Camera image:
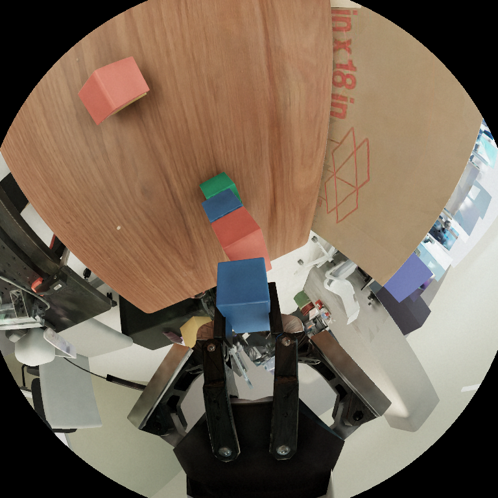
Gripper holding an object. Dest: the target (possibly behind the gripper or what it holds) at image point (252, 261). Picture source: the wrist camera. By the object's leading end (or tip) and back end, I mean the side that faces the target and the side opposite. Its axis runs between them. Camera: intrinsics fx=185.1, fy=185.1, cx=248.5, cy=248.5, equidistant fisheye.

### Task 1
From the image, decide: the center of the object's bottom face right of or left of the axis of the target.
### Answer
Left
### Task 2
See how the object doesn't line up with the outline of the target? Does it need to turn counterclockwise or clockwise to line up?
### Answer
counterclockwise
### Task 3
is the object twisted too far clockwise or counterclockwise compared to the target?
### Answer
clockwise
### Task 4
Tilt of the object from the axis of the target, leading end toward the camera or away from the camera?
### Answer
Away
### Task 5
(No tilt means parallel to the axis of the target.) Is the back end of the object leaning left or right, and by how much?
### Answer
Left, 21°
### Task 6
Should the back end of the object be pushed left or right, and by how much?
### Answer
Right, 21°
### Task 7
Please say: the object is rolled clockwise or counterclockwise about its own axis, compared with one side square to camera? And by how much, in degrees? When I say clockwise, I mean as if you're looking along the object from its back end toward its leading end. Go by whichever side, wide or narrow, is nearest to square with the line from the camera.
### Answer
Counterclockwise, 5°
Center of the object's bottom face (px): [246, 283]
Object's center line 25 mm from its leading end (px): [248, 315]
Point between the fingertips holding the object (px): [247, 291]
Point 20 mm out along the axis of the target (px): [264, 280]
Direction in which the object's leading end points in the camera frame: [-0.07, -0.76, 0.65]
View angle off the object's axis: 60°
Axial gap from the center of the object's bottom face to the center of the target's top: 16.0 mm
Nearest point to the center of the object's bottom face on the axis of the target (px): [261, 276]
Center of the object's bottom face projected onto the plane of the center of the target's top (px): [237, 267]
